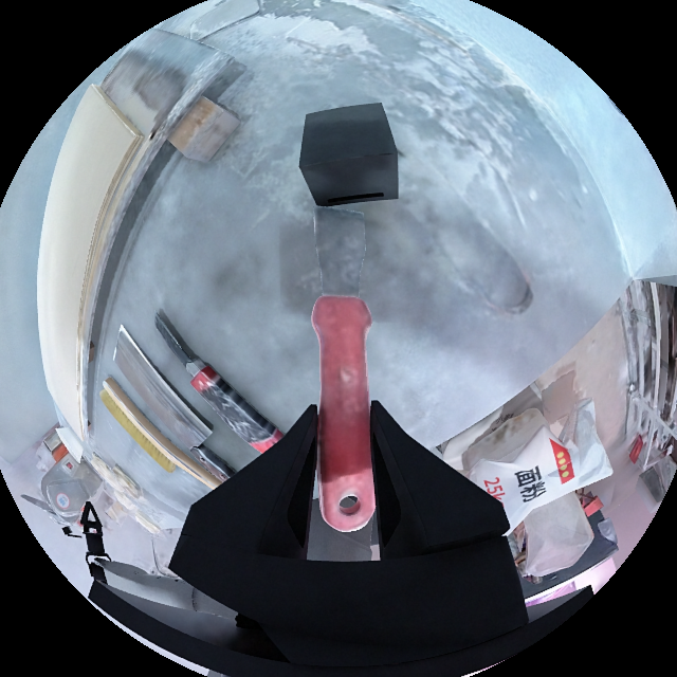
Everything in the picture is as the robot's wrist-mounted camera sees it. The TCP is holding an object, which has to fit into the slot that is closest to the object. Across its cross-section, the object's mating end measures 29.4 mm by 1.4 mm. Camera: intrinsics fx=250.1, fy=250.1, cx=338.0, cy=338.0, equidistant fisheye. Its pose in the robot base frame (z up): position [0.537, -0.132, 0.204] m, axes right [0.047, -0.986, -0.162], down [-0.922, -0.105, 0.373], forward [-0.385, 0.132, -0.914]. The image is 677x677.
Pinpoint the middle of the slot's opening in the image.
[355, 197]

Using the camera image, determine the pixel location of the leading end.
[338, 208]

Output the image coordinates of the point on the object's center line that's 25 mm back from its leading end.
[340, 245]

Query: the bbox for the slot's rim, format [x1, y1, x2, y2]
[328, 192, 383, 202]

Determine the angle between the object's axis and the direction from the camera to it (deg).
52

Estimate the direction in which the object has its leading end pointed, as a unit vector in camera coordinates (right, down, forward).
[-0.03, -0.99, 0.15]

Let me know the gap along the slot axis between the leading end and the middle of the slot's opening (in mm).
3.1

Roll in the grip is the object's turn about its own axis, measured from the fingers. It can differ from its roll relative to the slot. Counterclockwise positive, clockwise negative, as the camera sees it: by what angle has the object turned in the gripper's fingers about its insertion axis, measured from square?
-16°

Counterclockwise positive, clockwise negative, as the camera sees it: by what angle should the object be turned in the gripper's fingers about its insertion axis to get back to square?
16°

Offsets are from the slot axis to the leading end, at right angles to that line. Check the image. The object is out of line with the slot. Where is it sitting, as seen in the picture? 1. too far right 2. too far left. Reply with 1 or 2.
2

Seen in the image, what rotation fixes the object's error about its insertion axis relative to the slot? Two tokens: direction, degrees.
anticlockwise 26

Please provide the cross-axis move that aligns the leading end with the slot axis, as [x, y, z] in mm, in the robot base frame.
[4.2, -9.6, 3.9]

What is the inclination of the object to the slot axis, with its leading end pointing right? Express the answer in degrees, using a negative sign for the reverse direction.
-1

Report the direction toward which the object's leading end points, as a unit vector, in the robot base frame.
[0.85, 0.16, -0.50]

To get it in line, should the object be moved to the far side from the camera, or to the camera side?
To the camera side, 6.0 mm.

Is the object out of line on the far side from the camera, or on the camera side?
On the far side from the camera, 6.0 mm.

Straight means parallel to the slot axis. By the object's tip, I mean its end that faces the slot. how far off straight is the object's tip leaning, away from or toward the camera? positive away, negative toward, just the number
-3°

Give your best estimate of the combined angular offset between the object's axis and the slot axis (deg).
3
